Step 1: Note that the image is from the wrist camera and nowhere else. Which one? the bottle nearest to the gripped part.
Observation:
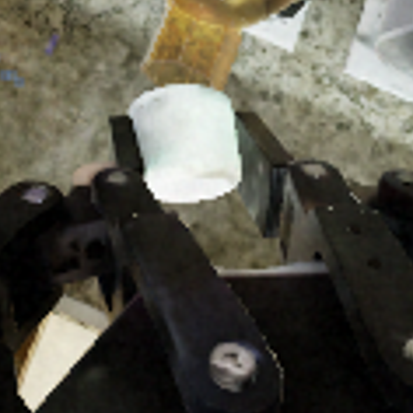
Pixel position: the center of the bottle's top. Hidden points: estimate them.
[179, 81]

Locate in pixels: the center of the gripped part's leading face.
[178, 110]

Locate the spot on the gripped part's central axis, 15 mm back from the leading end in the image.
[182, 154]

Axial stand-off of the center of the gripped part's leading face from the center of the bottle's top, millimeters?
8.7 mm

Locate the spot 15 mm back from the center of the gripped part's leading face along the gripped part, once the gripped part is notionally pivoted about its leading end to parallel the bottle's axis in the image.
[162, 153]

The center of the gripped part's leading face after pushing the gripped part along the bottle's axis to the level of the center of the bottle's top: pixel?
[187, 86]

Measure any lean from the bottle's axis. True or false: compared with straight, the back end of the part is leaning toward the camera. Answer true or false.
true

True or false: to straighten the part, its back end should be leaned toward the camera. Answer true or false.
false

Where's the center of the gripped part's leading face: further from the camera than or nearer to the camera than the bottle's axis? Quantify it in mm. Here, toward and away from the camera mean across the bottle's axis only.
Hard to tell from this view: somewhere between 6.0 mm nearer and 6.0 mm further. I'd look again from closer, or from another side.
